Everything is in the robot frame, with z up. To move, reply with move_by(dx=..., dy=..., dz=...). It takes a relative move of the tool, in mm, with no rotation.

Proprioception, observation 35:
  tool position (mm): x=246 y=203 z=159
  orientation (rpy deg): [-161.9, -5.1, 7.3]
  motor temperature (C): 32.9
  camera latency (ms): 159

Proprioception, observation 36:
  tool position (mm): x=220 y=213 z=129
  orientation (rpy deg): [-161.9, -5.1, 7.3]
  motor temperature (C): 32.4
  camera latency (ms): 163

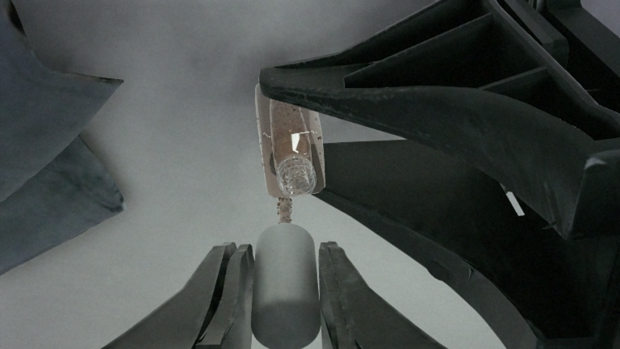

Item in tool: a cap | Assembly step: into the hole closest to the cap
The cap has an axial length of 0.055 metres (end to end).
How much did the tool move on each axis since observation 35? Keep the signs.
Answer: x=-26 y=10 z=-30

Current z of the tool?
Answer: 129

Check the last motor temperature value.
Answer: 32.4 C

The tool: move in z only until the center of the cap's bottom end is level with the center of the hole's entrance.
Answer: move_by(dx=0, dy=0, dz=-11)
